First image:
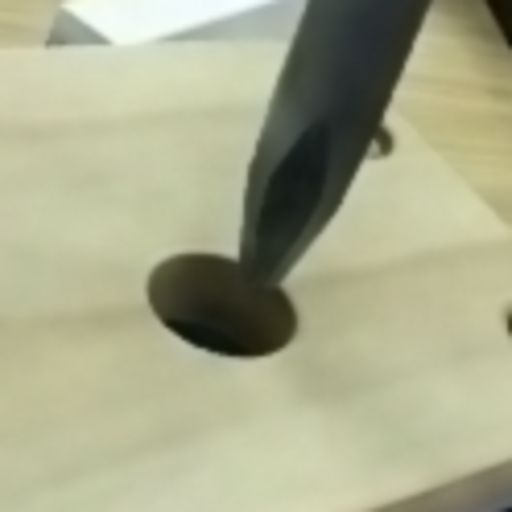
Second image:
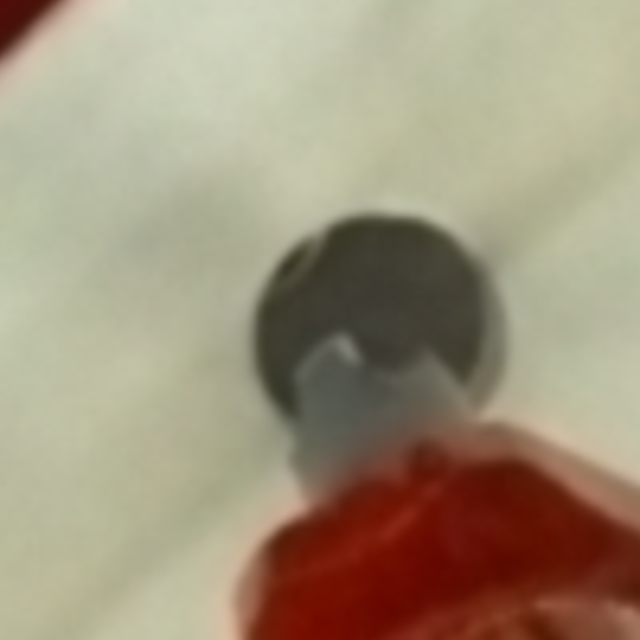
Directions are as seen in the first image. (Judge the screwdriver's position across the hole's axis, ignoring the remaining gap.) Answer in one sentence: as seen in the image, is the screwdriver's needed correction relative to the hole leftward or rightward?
Its needed correction is leftward.

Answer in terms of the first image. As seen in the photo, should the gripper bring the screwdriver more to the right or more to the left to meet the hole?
It should bring it more to the left.

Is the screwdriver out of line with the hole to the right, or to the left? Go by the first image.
right

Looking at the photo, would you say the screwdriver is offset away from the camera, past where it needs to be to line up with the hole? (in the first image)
Yes

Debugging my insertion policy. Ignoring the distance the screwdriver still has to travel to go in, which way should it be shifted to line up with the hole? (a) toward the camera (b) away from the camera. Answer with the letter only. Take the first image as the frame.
a

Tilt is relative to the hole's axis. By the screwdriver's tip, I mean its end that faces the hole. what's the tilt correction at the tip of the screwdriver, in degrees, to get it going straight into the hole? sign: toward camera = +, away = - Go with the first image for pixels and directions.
-9°

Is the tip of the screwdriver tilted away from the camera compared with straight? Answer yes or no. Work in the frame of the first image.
no

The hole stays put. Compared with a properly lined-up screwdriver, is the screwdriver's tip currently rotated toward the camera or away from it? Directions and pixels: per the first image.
The tip is rotated 9° toward the camera.
